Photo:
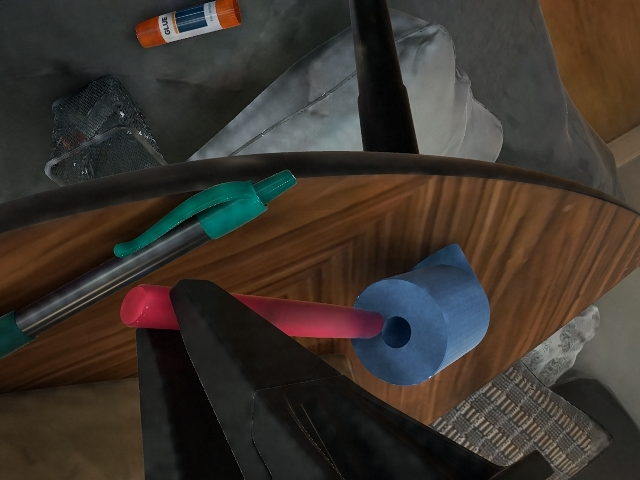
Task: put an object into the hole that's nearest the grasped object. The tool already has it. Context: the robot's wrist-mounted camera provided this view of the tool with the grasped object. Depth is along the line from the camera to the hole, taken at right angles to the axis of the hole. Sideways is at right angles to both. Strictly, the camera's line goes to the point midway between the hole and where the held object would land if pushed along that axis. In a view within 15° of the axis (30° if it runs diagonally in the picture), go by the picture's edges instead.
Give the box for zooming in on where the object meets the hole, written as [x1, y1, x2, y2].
[270, 260, 410, 400]
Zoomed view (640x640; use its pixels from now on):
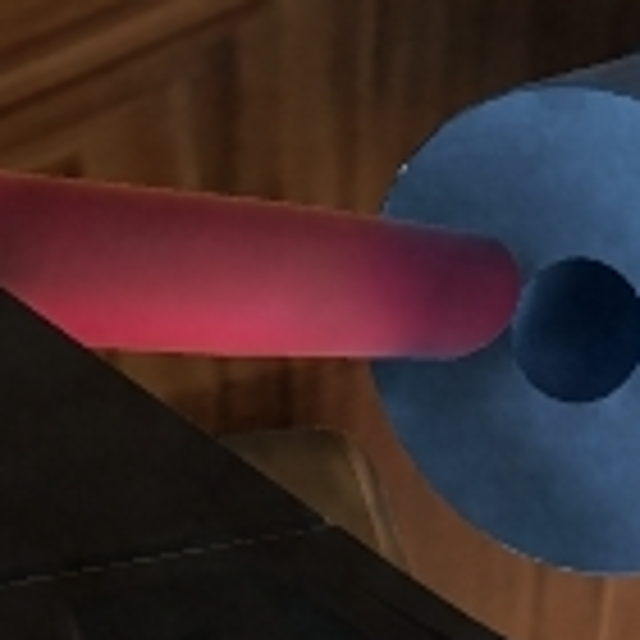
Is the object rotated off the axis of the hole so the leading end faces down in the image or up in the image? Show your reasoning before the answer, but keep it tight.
Leading end at [482, 291]
50 mm back along its center line: [22, 251]
If it were straight, that would be at [85, 452]
The difference has a component of 210.9 px up in the image
At about 17.74 px/mm, that's 210.9 / 17.74 = 11.9 mm
Its tail end leans asin(11.9 / 50) = 14° that way, so its leading end points down in the image
Answer: Down
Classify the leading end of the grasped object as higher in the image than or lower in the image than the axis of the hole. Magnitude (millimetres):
Higher, 5.1 mm
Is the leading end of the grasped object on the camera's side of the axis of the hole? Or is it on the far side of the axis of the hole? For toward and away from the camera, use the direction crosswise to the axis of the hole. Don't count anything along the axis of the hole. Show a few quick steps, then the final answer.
Leading end at [482, 291], hole at [577, 330]
Gap along the axis ≈ 1.7 mm
Pushed straight in, it lands at [493, 287]
Its miss has a component of 59.6 px away from the camera
Scale that way ≈ 12.47 px/mm
Offset = 59.6 / 12.47 = 4.8 mm
Answer: Far side
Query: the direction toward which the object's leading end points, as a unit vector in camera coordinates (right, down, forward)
[0.60, 0.15, 0.79]
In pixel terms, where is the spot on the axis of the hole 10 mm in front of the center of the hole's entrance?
[515, 359]
